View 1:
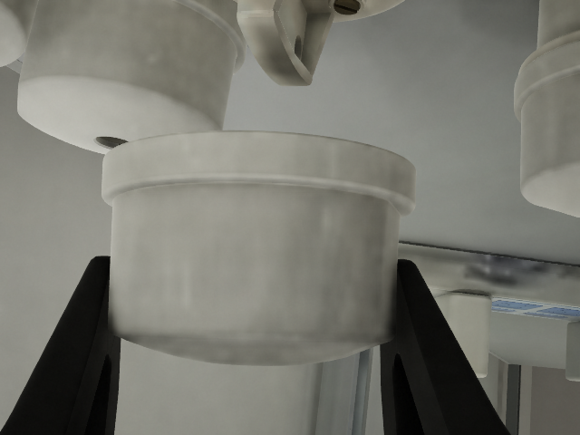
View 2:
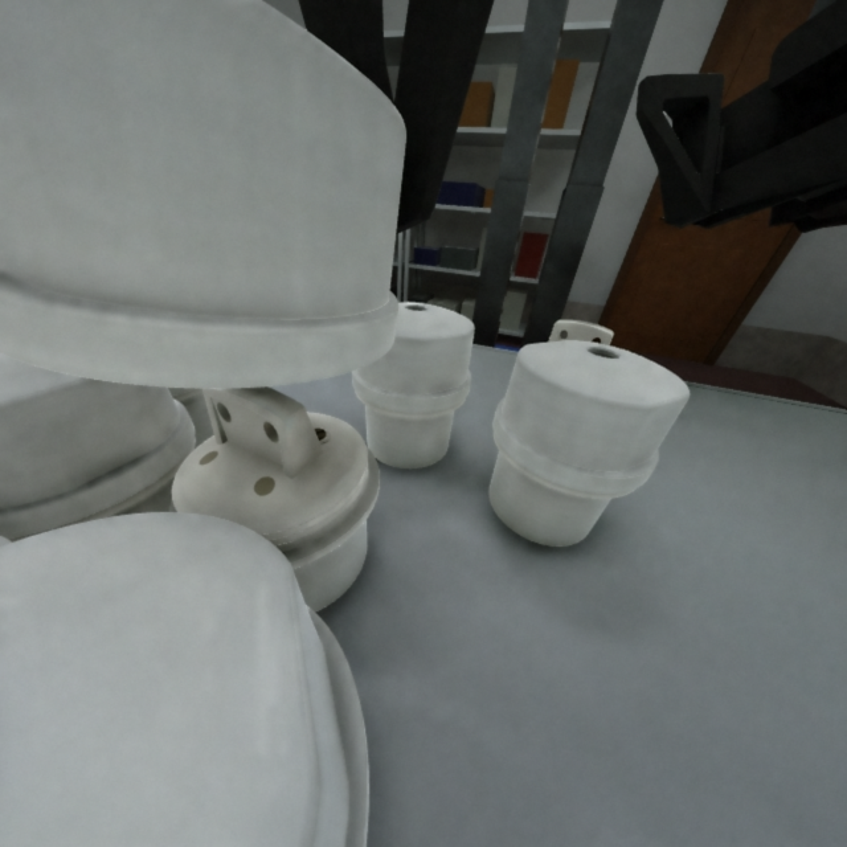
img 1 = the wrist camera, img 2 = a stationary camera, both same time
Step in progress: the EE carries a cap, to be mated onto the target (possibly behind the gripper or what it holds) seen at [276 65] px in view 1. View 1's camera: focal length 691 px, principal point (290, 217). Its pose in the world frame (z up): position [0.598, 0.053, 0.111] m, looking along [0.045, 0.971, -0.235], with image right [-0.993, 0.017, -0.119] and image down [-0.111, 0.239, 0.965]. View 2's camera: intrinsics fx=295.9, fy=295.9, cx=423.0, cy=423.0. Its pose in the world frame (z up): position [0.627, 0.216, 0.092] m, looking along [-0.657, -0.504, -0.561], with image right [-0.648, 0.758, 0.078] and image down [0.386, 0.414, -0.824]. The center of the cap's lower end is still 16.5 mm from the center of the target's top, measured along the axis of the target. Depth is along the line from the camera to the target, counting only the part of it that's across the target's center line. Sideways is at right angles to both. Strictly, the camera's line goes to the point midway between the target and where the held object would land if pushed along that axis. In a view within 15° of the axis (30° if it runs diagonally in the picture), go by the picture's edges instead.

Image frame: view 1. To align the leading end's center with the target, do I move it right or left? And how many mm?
0.1 mm right

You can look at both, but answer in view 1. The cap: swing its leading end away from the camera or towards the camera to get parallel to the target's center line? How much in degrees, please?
5 degrees away

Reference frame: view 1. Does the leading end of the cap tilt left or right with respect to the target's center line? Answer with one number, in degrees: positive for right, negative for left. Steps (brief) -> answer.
Leading end at (261, 171)
30 mm back along its center line: (254, 356)
If it were straight, that would be at (236, 354)
The difference has a component of 18.5 px right
At about 6.37 px/mm, that's 18.5 / 6.37 = 2.9 mm
Its tail end leans asin(2.9 / 30) = 6° that way, so its leading end points left
Answer: -6

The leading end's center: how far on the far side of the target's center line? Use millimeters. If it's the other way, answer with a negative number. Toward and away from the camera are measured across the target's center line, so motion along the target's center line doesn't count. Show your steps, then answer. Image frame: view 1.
View 1: leading end at (261, 171), target at (276, 65)
View 2: leading end at (237, 312), target at (251, 389)
Let g be the gap along the axis, d the offset away from view 1's camera, and s the offset to the right in view 1
s ≈ -0.1 mm
In view 1 it looks 17.3 mm out along the axis: 0.9 g + 0.43 d = 17.3
In view 2 it looks 12.3 mm out along the axis: 0.9 g - 0.43 d + 0.09 s = 12.3
Solving: g = 16.4 mm, d = 5.8 mm
Answer: 5.8
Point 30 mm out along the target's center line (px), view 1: (252, 244)
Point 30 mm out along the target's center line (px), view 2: (199, 206)
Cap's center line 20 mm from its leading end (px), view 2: (214, 147)
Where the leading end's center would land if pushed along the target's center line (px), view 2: (261, 401)
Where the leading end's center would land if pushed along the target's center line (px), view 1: (273, 80)
